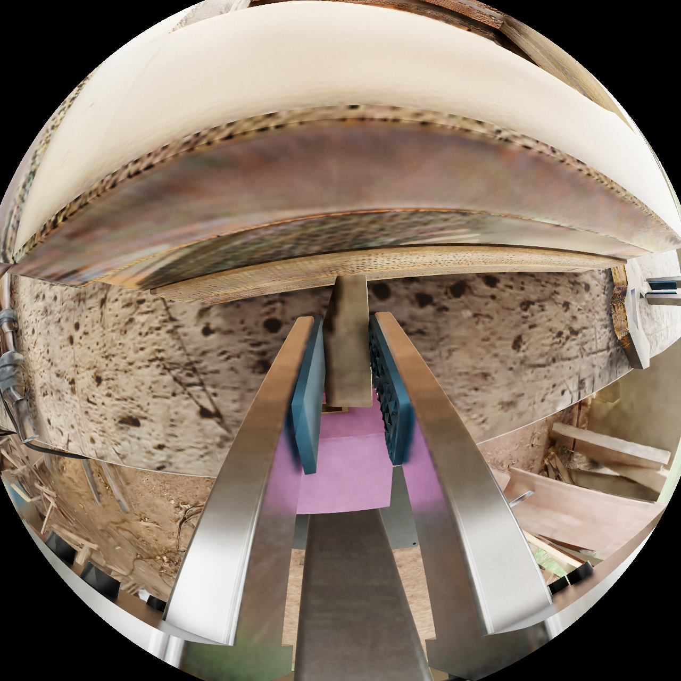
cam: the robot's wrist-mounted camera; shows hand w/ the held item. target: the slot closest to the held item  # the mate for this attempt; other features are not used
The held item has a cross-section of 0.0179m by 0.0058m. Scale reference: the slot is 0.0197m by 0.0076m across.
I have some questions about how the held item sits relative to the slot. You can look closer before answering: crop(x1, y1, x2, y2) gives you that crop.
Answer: crop(230, 210, 460, 440)
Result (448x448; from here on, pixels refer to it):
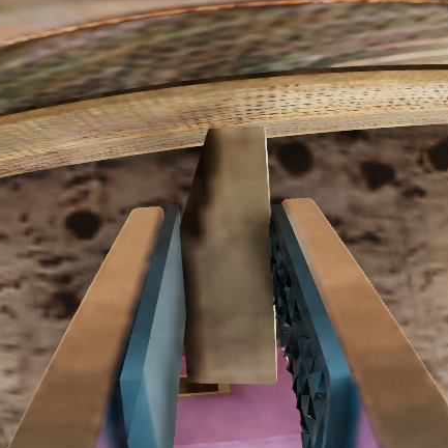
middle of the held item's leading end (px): [233, 377]
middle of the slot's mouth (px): [174, 386]
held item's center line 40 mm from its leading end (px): [221, 179]
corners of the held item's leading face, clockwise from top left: [192, 370], [277, 370], [276, 384], [187, 383]
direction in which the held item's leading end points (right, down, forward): [0.06, 0.97, 0.24]
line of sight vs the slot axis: 60°
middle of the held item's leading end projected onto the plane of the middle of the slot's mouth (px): [234, 398]
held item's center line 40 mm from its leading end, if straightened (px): [220, 179]
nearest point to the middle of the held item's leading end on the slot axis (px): [171, 365]
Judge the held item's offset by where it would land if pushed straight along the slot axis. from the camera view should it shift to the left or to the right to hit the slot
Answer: to the left
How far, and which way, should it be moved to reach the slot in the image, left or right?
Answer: 12.7 mm left
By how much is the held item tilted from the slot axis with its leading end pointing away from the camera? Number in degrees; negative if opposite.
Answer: -1
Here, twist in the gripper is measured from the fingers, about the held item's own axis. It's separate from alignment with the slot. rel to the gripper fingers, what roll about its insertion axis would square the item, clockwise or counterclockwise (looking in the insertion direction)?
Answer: counterclockwise
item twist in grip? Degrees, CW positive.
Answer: +8°
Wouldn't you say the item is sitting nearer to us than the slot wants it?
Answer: Yes
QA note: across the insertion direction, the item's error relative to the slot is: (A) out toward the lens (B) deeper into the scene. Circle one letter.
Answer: A
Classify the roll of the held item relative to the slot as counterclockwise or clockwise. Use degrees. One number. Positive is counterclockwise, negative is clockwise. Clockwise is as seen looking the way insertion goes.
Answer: -11
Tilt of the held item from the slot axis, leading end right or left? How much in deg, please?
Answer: 0°
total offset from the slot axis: 14.8 mm
